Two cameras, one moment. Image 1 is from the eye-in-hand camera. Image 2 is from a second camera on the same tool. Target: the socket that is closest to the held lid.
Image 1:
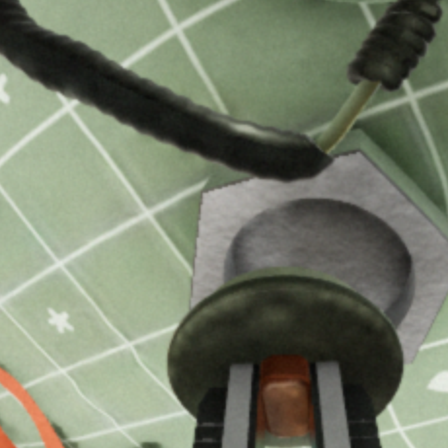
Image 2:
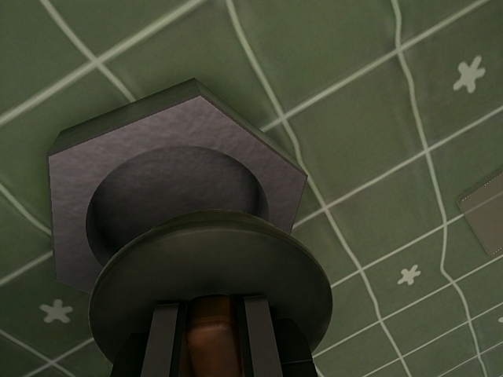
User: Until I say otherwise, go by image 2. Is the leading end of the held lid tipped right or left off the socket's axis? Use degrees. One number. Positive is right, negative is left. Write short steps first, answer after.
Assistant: Leading end at (214, 282)
20 mm back along its center line: (215, 345)
If it were straight, that would be at (226, 344)
The difference has a component of 11.4 px left
At about 4.41 px/mm, that's 11.4 / 4.41 = 2.6 mm
Its tail end leans asin(2.6 / 20) = 7° that way, so its leading end points right
Answer: 7

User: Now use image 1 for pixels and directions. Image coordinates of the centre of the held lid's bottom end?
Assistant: (285, 342)

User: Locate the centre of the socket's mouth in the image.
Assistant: (318, 286)

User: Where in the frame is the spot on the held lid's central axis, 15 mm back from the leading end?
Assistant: (285, 383)

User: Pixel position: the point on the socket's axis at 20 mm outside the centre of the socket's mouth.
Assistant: (313, 328)

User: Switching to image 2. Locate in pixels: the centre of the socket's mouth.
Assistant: (182, 228)

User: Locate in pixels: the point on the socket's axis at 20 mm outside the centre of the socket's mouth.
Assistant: (187, 268)

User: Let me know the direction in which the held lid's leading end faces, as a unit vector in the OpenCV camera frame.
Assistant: [-0.10, -0.49, 0.87]

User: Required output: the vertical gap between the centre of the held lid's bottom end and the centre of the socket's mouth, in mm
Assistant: 27.0 mm

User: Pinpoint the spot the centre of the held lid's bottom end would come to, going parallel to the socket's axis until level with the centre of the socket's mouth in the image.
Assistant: (203, 227)

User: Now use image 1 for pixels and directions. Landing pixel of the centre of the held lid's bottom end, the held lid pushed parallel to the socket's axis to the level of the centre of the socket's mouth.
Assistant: (295, 283)
